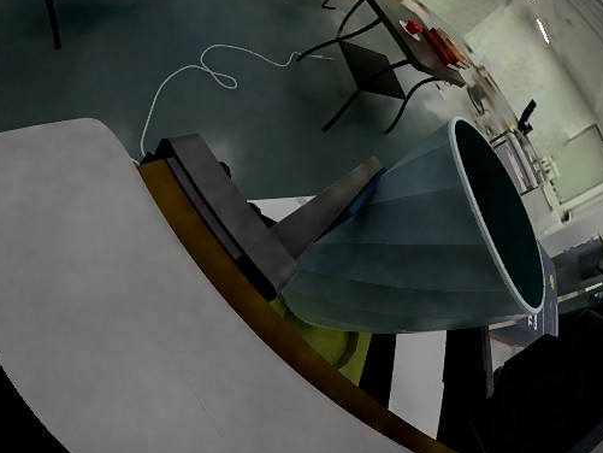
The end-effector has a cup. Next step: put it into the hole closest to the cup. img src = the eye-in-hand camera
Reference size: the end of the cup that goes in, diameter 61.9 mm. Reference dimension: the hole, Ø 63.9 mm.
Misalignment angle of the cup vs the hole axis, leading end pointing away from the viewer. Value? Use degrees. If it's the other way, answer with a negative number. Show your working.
Leading end at (319, 283)
50 mm back along its center line: (373, 266)
If it were straight, that would be at (369, 270)
The difference has a component of 4.5 px away from the viewer
At about 1.39 px/mm, that's 4.5 / 1.39 = 3.2 mm
Its rear end leans asin(3.2 / 50) = 4° that way, so its leading end points toward the viewer
=> -4

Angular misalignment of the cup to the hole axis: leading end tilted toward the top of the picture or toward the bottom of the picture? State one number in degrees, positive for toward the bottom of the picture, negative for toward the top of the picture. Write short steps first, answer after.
Leading end at (319, 283)
50 mm back along its center line: (373, 266)
If it were straight, that would be at (369, 270)
The difference has a component of 3.8 px toward the top of the picture
At about 1.84 px/mm, that's 3.8 / 1.84 = 2.1 mm
Its rear end leans asin(2.1 / 50) = 2° that way, so its leading end points toward the bottom of the picture
=> 2
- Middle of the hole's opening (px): (323, 332)
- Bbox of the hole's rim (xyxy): [280, 289, 358, 374]
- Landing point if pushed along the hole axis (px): (309, 286)
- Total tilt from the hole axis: 4°
